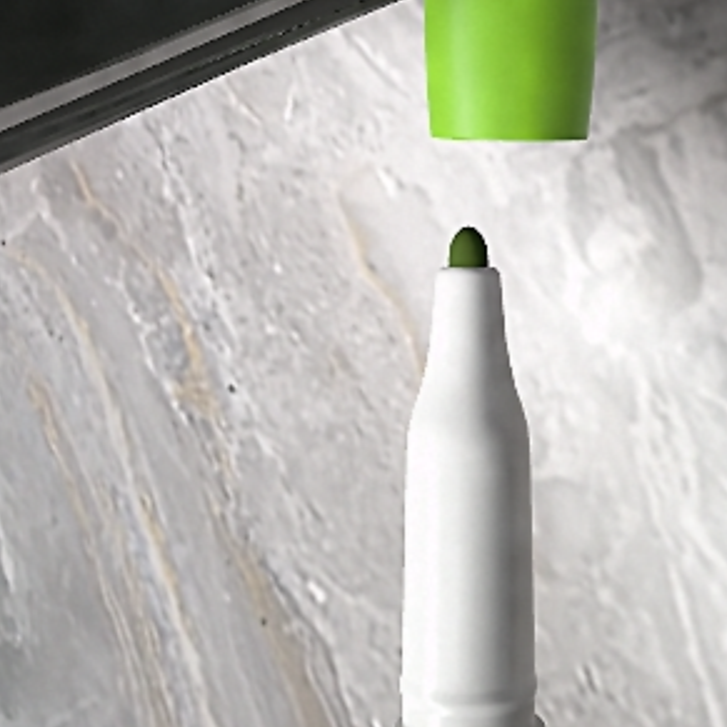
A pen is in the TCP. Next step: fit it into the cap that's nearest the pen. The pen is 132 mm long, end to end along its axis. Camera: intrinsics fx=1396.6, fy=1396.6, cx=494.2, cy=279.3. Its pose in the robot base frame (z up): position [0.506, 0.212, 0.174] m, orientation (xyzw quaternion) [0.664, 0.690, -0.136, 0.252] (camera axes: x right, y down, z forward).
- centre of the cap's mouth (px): (509, 138)
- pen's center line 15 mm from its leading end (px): (468, 459)
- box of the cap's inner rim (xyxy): [440, 136, 578, 140]
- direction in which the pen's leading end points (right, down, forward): [0.00, -1.00, -0.05]
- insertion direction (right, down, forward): [0.01, -0.99, -0.13]
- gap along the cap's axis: 5 mm
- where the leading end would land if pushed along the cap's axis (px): (469, 141)
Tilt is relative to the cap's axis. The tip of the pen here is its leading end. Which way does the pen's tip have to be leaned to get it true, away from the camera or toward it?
Toward
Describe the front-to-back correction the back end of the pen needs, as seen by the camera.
Leaning away from the camera
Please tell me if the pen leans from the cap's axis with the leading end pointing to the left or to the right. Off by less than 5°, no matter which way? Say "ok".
ok
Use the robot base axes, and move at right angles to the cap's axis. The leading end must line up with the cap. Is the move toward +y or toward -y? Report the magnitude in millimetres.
2 mm -y
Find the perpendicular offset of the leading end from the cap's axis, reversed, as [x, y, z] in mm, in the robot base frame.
[0.3, -1.9, -8.0]
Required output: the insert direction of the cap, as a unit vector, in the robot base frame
[-1.00, 0.00, -0.04]
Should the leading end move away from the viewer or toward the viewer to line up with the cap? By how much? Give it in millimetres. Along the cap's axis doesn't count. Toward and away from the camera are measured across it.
Hard to tell from this view: probably between 1 mm away and 23 mm away. I'd look again from closer, or from another side.
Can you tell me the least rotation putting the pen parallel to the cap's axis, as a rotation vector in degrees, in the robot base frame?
[0, 4, -3]
